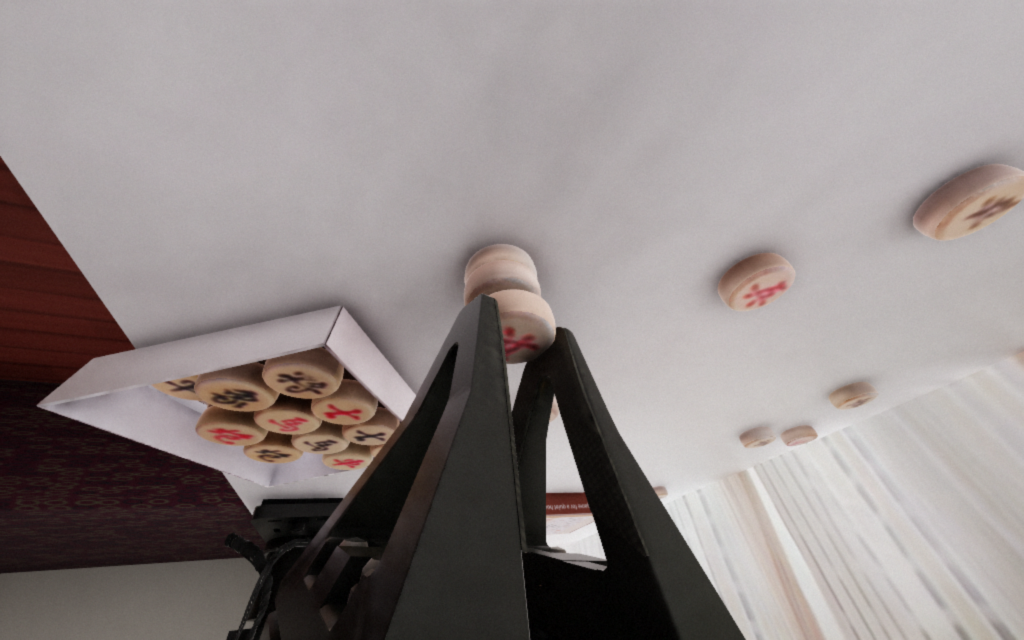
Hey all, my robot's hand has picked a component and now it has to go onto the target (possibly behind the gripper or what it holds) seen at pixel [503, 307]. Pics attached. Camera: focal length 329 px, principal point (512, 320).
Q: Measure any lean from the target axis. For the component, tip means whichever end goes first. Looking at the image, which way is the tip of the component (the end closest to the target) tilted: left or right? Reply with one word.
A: right
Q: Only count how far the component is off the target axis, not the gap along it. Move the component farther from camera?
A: Yes
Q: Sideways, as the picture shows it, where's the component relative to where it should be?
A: Too far right
